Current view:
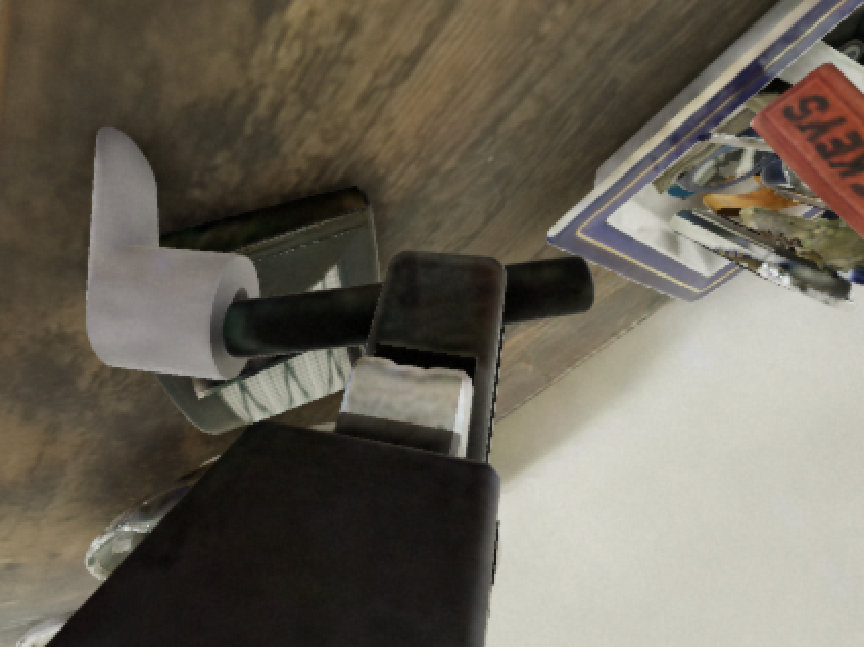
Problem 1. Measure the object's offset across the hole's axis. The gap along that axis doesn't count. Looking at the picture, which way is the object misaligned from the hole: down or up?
Down

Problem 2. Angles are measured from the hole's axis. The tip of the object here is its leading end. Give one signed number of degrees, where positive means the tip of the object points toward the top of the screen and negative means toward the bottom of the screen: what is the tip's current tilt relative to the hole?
-13

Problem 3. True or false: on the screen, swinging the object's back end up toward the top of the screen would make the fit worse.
True

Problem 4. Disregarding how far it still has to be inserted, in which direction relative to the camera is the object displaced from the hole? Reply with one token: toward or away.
toward

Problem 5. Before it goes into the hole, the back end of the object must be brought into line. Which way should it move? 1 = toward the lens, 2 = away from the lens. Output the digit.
2

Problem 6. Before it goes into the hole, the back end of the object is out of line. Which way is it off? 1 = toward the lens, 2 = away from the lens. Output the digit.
1

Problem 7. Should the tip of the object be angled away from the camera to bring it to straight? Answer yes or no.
no
